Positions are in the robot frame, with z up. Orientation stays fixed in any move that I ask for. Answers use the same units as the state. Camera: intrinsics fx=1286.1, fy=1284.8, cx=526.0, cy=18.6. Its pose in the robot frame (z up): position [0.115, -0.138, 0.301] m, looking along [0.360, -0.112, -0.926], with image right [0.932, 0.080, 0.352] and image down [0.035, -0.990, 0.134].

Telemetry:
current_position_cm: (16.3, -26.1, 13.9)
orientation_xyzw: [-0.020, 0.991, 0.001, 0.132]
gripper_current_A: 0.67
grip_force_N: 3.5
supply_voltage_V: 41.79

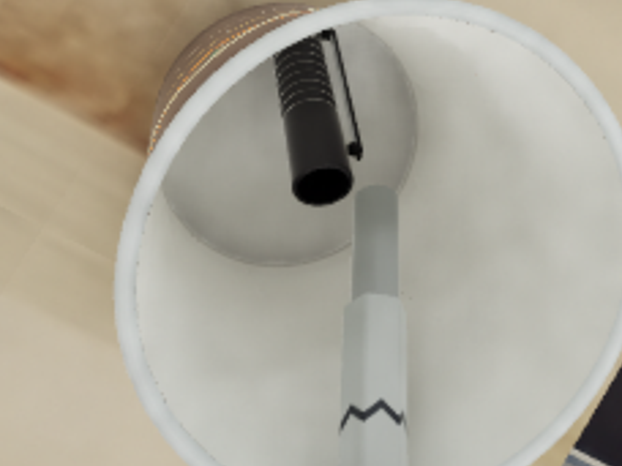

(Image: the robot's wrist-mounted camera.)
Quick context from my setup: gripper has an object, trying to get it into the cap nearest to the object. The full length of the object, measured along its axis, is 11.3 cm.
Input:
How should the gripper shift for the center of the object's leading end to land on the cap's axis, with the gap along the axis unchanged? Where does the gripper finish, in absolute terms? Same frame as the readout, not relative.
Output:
(15.4, -26.3, 13.8)
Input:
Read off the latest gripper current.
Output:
0.67 A
